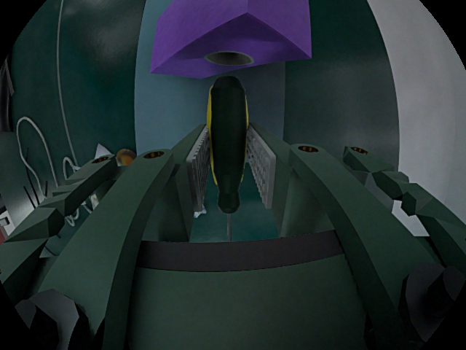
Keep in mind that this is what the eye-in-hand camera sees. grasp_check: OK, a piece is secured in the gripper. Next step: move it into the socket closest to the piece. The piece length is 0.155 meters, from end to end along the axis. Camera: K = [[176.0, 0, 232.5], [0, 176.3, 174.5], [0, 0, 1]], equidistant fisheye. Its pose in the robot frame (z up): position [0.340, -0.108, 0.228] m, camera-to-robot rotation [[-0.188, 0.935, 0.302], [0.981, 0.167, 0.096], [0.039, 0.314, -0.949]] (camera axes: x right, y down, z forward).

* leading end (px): (227, 76)
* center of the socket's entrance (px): (229, 59)
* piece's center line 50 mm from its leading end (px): (227, 151)
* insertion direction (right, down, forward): [0.06, -0.95, -0.31]
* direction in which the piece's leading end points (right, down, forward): [0.00, -0.97, -0.26]
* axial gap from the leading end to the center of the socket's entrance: 12 mm
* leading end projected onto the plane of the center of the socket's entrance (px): (228, 59)
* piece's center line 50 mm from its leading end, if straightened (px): (223, 150)
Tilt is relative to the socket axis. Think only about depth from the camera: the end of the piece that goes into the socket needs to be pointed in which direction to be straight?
Toward the camera
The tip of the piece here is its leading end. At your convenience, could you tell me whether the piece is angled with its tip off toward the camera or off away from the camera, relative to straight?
Away
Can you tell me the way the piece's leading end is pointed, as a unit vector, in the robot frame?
[-0.98, -0.19, -0.06]
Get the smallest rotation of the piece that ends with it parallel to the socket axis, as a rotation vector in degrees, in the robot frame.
[0, 3, -3]
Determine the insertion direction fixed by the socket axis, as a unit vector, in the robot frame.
[-0.99, -0.13, 0.00]
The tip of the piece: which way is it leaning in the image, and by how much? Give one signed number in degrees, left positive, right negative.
3°
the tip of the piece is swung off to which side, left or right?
left
